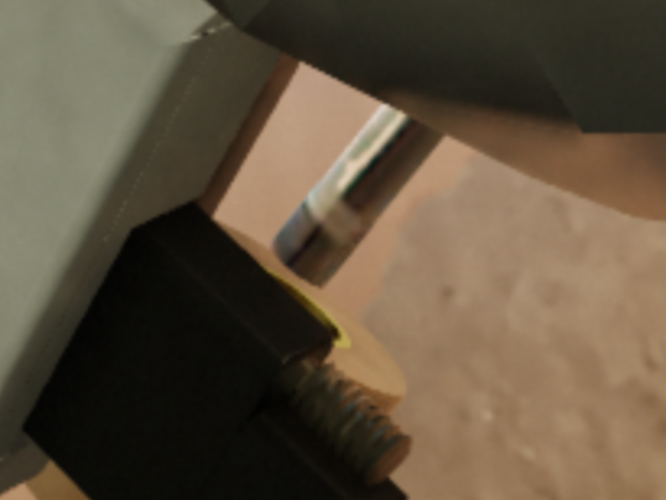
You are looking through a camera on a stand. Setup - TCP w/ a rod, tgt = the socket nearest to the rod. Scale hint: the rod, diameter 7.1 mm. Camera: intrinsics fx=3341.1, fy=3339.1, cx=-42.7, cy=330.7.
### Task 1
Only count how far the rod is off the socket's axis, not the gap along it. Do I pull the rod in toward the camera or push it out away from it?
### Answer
Pull it in toward the camera, 3.3 mm.
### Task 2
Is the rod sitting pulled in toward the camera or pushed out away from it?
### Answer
Pushed out away from the camera, 3.3 mm.
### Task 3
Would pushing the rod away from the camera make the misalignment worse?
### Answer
Yes
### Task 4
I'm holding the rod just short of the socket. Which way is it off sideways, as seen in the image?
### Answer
Left.
